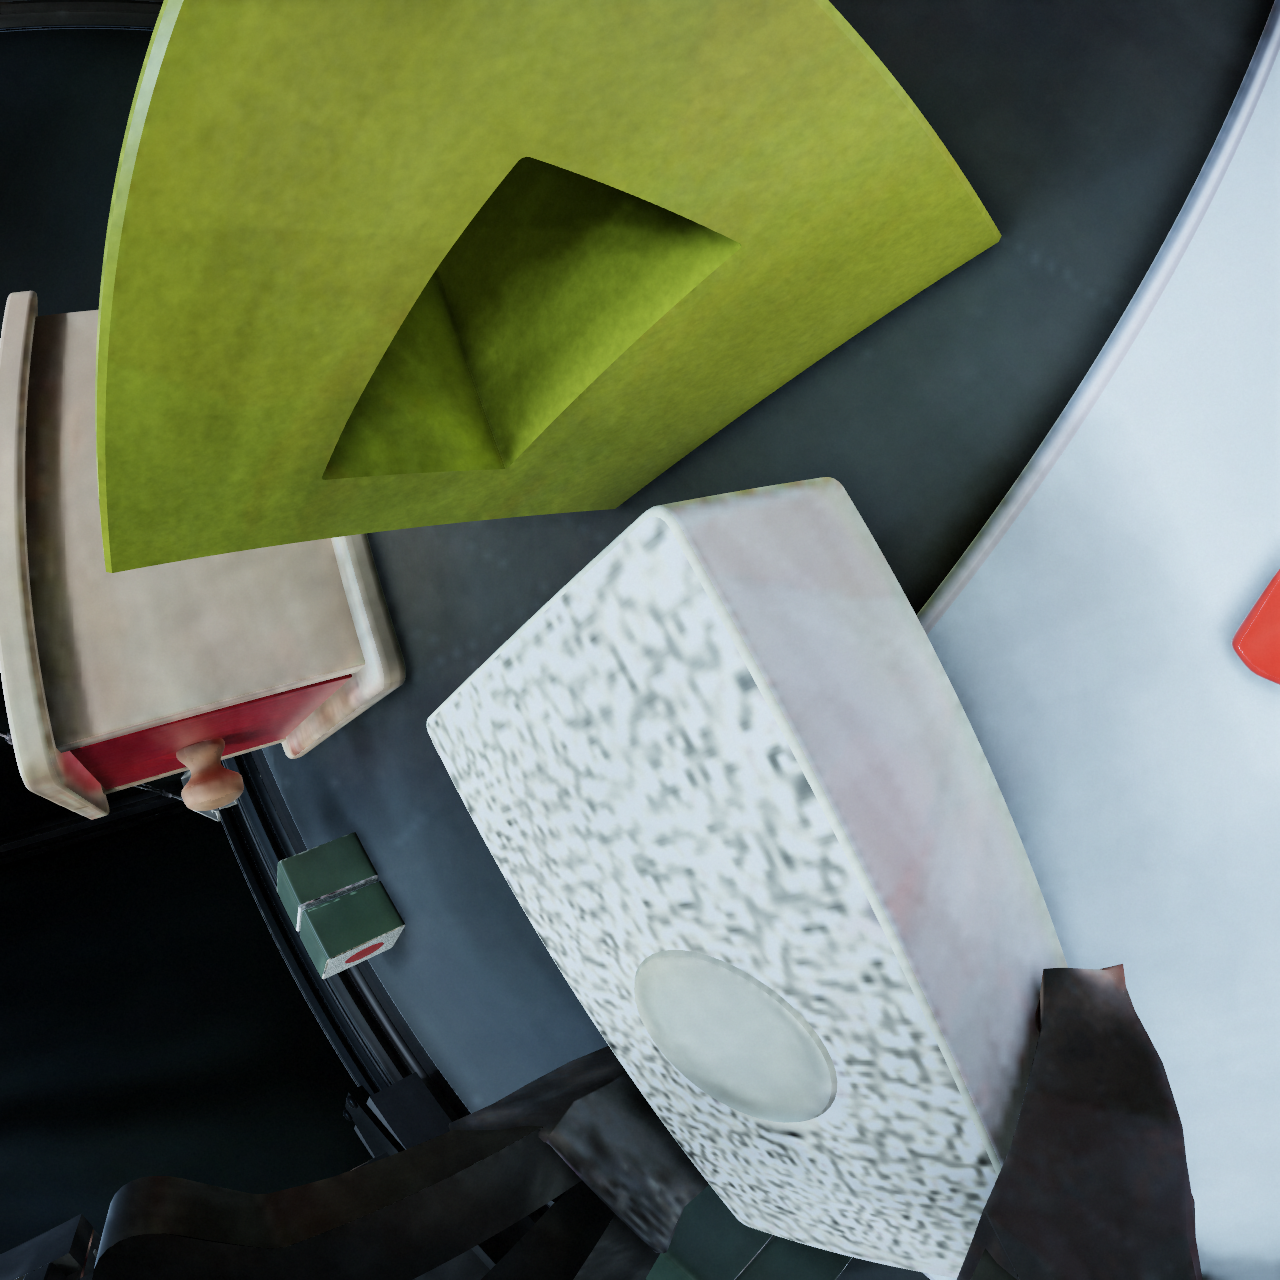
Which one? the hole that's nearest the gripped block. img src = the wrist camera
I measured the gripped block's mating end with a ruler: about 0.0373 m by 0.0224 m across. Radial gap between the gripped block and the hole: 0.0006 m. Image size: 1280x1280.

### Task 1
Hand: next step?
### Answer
Swing the gripped block's back end 7° left, pivoting on its leading end. Shift the gripped block 3.6 mm closer to the camera. Then guide it straight in.
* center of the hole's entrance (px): (508, 359)
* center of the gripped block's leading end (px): (607, 605)
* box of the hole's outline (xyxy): [317, 153, 743, 480]
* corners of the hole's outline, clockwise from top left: (518, 153), (743, 245), (506, 468), (317, 480)
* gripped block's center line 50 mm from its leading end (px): (872, 1076)
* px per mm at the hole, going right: 11.5
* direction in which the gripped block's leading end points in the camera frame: [-0.48, -0.87, 0.11]
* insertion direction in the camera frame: [-0.38, -0.92, 0.10]
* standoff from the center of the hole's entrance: 23.1 mm
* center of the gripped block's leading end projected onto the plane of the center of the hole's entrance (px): (516, 377)
